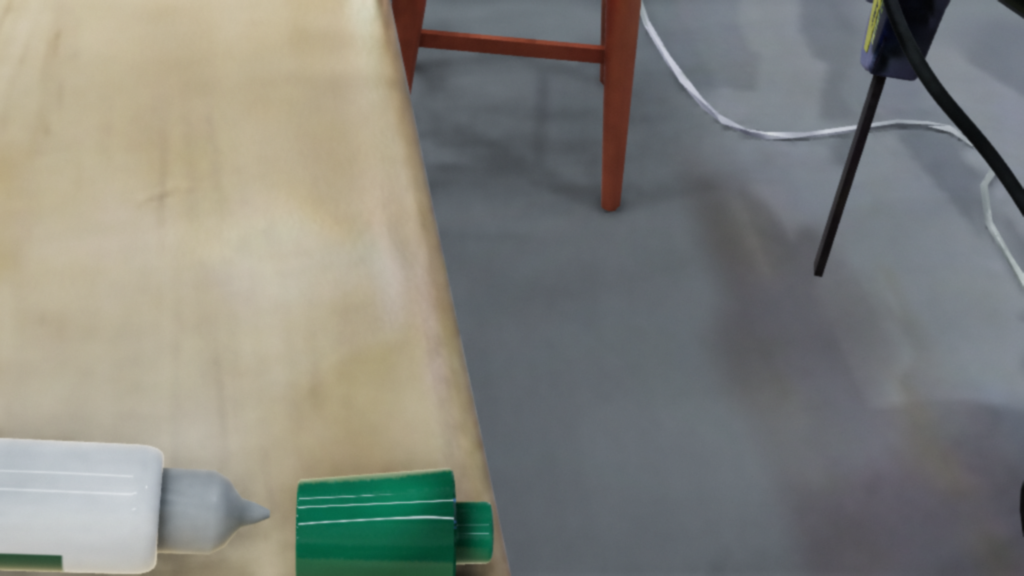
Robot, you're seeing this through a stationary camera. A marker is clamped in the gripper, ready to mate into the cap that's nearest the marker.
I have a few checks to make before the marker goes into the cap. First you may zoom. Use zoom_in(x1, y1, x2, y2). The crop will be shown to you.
zoom_in(0, 176, 400, 576)
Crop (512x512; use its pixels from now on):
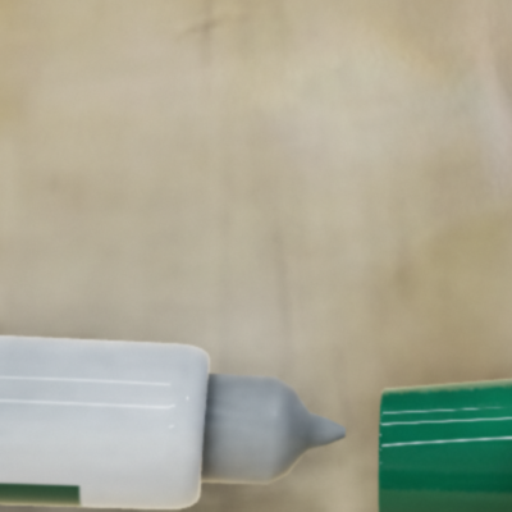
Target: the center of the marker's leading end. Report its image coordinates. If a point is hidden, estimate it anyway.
(345, 432)
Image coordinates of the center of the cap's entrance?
(380, 457)
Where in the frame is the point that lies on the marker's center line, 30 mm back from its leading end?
(60, 421)
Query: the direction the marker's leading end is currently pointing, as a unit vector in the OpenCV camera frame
[0.98, 0.07, 0.21]
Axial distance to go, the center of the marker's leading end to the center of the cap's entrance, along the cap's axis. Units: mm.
3.9 mm
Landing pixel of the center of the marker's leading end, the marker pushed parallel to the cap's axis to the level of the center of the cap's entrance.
(380, 432)
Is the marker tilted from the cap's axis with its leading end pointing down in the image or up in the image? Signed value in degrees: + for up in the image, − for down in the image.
-2
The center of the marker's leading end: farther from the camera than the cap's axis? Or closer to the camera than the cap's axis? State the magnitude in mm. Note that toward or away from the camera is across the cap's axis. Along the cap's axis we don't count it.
Hard to tell from this view: probably between 12.0 mm closer and 5.0 mm farther. I'd look again from closer, or from another side.
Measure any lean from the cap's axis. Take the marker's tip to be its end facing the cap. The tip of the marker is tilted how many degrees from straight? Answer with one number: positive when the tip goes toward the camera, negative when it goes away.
-6°
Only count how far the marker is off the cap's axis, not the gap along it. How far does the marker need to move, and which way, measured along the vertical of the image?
2.8 mm toward the bottom
